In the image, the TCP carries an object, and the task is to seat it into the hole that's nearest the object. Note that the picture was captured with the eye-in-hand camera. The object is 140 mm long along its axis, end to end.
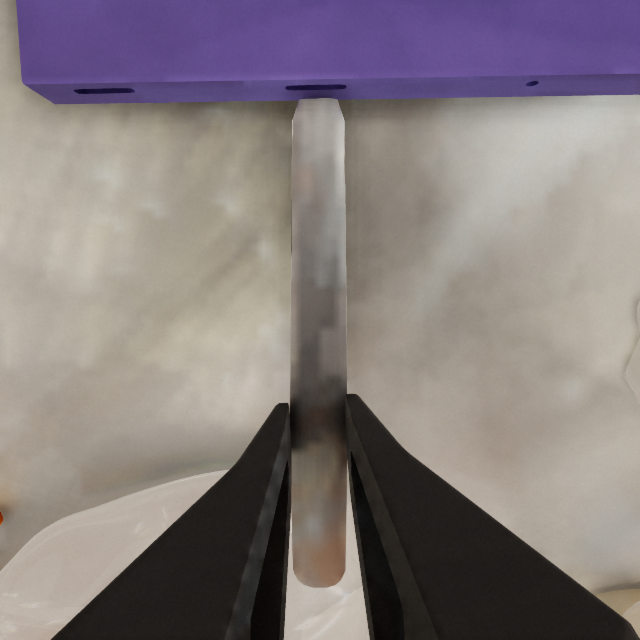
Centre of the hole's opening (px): (315, 87)
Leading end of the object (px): (318, 98)
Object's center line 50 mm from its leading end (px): (318, 323)
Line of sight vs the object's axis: 83°
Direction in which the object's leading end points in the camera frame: [0.00, -0.94, -0.35]
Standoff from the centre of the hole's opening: 0.6 mm
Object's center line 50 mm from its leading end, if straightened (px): (319, 337)
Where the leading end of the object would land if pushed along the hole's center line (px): (318, 95)
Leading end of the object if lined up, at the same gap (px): (315, 90)
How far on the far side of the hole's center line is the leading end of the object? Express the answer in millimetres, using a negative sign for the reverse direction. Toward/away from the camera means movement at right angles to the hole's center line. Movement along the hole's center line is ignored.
+3.7
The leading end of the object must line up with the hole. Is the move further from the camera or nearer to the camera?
Nearer
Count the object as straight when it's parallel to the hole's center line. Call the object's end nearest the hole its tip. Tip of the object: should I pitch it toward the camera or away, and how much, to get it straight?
Away, 15°
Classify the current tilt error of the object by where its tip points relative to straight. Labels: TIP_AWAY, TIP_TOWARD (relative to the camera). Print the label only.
TIP_TOWARD
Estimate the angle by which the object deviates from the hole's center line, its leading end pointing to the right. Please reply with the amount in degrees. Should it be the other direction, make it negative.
0
